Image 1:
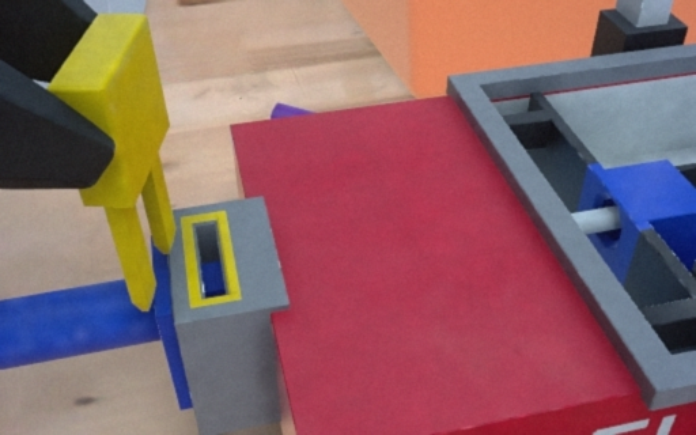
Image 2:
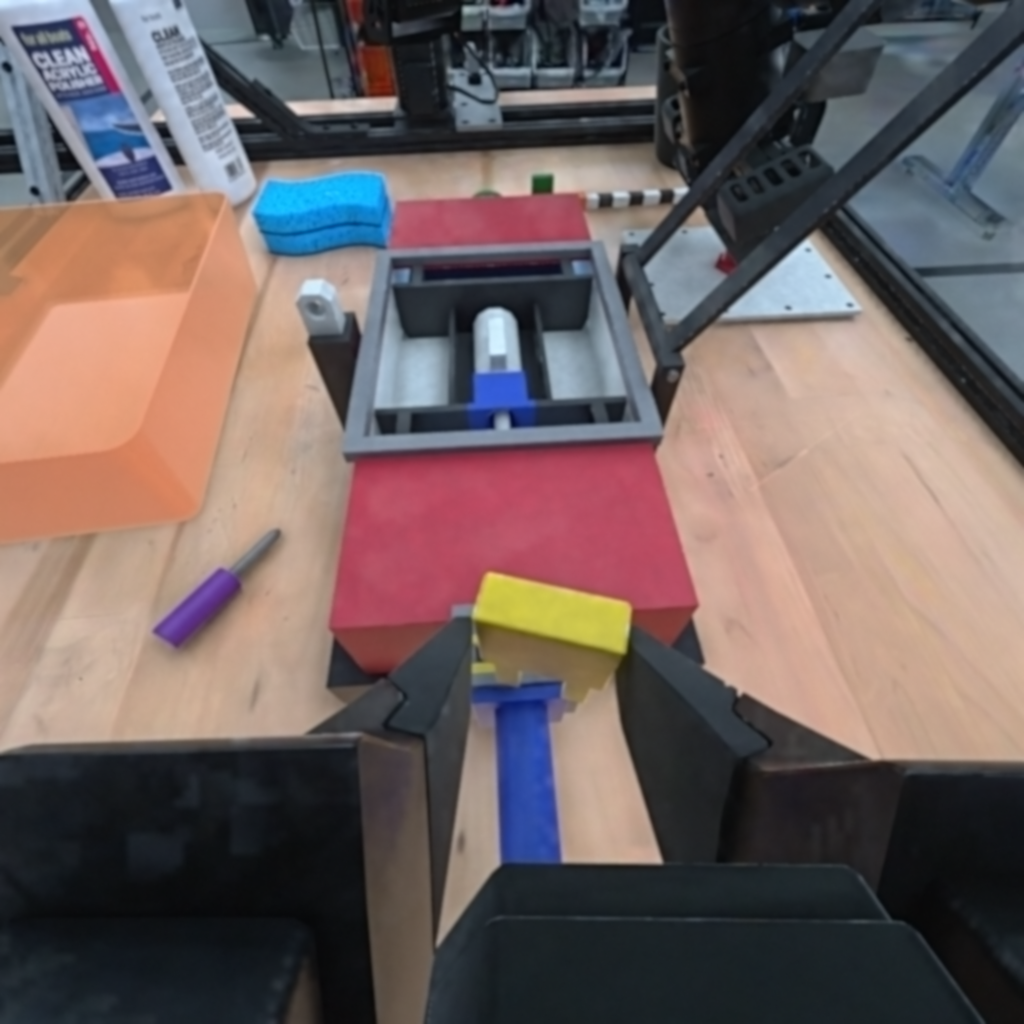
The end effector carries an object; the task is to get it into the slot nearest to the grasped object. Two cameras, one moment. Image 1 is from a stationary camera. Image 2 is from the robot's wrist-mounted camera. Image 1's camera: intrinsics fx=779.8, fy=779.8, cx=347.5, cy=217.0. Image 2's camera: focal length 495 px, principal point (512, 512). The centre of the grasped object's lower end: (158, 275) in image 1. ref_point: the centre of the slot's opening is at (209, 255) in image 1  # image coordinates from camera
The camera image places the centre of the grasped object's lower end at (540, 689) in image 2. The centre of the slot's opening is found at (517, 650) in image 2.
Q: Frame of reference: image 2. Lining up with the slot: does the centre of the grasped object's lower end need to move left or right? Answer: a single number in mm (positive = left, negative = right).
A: 7.5
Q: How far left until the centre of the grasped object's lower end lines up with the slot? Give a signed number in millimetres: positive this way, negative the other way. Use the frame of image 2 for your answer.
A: 7.5
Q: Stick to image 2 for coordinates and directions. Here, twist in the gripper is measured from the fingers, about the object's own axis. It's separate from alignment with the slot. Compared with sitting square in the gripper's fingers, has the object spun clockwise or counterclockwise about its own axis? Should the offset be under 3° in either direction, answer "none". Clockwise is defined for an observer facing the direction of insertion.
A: Clockwise
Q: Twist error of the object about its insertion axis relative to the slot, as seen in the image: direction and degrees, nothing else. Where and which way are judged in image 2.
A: clockwise 17°
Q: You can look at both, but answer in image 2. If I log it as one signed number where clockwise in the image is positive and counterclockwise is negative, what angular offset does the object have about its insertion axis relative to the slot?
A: 17°
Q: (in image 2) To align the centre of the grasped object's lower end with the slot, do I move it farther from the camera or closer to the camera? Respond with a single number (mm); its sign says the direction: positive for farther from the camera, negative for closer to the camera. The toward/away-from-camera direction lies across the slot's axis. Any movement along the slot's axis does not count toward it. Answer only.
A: 11.8
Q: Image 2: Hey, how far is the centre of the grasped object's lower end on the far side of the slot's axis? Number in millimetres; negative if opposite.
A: -11.8
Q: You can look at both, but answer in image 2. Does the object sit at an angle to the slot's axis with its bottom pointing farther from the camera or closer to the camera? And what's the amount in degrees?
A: Farther, 1°
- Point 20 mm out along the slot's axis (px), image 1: (198, 193)
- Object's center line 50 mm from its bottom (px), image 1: (111, 96)
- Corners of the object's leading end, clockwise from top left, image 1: (165, 241), (175, 241), (150, 313), (139, 313)
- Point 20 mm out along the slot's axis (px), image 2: (517, 627)
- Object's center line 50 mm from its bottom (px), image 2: (549, 630)
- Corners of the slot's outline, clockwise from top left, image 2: (472, 643), (561, 637), (564, 658), (473, 664)
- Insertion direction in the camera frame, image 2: [0.01, 0.57, 0.82]
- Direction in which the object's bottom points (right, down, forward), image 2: [0.01, 0.55, 0.83]
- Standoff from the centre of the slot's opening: 1.7 mm
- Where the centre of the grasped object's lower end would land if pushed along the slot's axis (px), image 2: (540, 690)
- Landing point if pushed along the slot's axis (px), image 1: (159, 280)
